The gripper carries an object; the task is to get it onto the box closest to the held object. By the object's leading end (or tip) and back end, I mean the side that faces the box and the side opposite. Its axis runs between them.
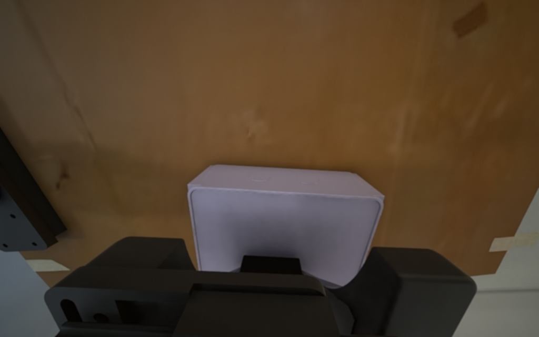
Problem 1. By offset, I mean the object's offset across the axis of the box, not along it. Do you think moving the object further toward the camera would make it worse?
No
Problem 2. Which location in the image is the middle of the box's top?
(278, 259)
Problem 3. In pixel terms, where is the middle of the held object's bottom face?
(270, 267)
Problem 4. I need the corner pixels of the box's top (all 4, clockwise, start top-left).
(189, 188), (382, 199), (344, 312), (205, 301)
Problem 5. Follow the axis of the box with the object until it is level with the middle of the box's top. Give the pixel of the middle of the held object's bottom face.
(271, 264)
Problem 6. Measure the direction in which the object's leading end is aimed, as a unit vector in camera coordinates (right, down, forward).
[0.03, -0.22, 0.97]
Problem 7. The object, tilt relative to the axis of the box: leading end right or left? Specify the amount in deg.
0°
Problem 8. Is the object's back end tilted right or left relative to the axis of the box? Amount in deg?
0°
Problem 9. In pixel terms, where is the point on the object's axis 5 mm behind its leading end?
(270, 272)
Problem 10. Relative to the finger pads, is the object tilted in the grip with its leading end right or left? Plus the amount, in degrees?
Can't tell exactly from this view: somewhere between 17° left and 19° right. I'd look again from closer, or from another side.
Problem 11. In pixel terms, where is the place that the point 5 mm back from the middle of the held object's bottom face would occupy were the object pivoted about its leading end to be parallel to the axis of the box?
(270, 272)
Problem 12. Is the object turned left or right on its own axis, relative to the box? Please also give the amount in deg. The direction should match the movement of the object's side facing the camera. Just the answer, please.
left, 1°
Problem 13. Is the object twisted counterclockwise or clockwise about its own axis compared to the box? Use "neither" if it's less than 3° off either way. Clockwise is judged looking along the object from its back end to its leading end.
neither
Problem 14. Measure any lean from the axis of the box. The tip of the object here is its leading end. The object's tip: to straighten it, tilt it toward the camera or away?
Toward, by 7°.
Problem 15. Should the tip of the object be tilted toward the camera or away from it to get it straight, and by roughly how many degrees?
Toward the camera, 7°
